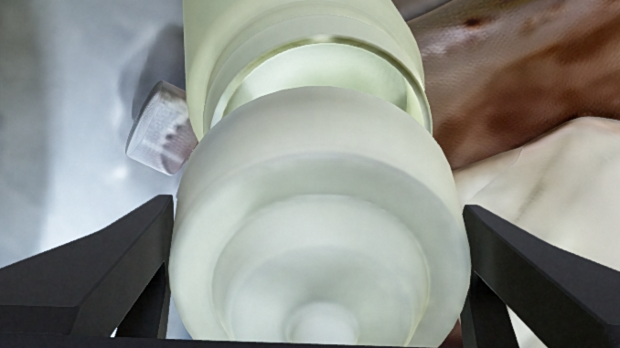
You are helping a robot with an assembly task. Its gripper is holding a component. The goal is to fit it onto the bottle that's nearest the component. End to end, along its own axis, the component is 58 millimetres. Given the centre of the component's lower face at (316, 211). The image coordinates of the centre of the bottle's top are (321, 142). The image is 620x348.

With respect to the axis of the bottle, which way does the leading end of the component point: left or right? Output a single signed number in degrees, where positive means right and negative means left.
6.5
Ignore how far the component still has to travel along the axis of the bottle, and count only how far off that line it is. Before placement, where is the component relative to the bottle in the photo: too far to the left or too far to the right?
It's too far to the left.
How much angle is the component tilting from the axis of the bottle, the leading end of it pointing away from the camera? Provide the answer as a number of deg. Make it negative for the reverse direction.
-1.3
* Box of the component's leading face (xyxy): [177, 85, 455, 321]
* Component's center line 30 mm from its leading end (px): (320, 305)
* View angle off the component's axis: 32.0 degrees
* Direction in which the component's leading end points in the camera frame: [0.01, -0.51, 0.86]
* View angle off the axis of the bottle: 26.3 degrees
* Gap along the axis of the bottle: 28.6 mm
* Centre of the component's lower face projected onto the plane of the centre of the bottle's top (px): (299, 148)
